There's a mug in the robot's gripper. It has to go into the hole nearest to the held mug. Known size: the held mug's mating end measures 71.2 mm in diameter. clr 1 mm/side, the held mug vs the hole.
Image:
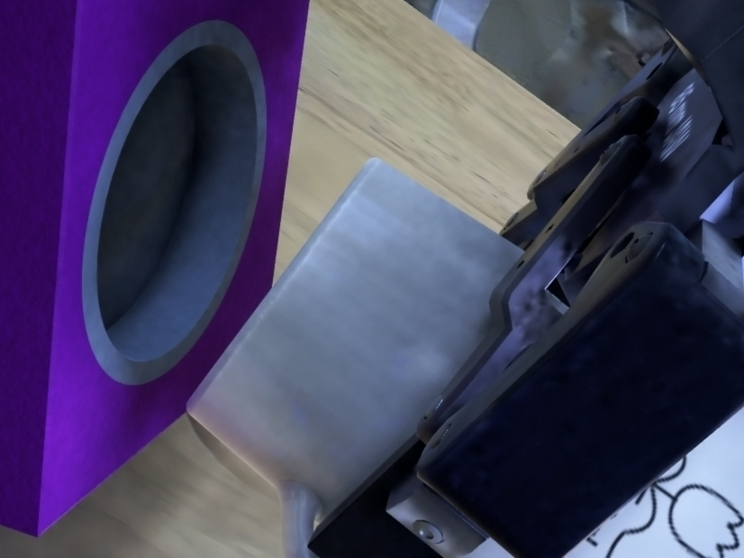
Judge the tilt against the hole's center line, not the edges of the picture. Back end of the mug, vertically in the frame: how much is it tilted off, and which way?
21°, down
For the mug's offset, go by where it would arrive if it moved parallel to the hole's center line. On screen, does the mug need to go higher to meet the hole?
Yes
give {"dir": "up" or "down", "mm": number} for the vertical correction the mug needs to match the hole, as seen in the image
{"dir": "up", "mm": 10.6}
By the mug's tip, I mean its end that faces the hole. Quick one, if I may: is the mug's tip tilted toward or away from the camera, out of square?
Toward
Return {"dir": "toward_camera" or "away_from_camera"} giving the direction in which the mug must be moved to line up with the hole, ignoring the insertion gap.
{"dir": "away_from_camera"}
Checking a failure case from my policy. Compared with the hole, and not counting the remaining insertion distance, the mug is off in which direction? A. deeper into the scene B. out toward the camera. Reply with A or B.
B
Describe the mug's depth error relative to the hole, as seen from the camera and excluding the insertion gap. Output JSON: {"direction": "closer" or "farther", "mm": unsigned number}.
{"direction": "closer", "mm": 2.0}
